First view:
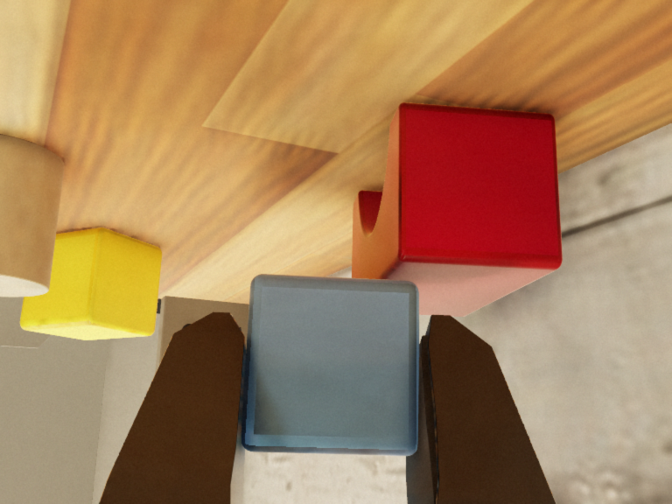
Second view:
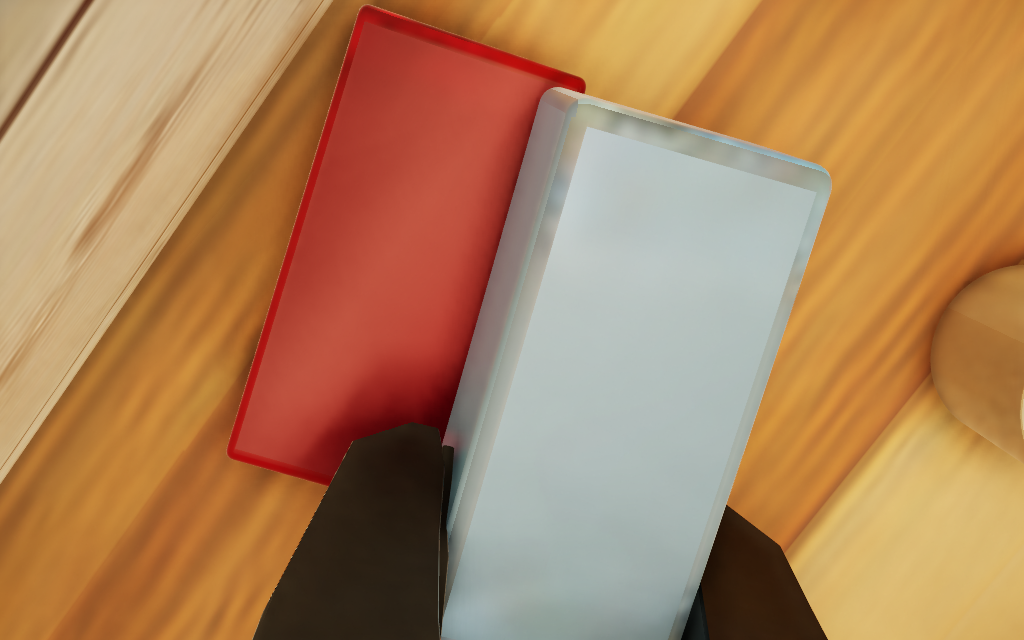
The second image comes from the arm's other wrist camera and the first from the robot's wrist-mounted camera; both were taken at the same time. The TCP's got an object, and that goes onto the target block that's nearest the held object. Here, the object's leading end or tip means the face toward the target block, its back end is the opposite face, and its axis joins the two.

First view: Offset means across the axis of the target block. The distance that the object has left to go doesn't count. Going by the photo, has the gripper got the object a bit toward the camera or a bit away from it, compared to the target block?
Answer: A bit toward the camera, 5.6 mm.
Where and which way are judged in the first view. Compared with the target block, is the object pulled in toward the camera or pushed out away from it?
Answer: Pulled in
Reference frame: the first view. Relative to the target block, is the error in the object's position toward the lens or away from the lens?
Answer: Toward the lens
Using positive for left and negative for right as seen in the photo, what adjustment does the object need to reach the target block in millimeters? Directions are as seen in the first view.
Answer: -23.4 mm
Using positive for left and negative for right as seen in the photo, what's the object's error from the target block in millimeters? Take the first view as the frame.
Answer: +23.4 mm
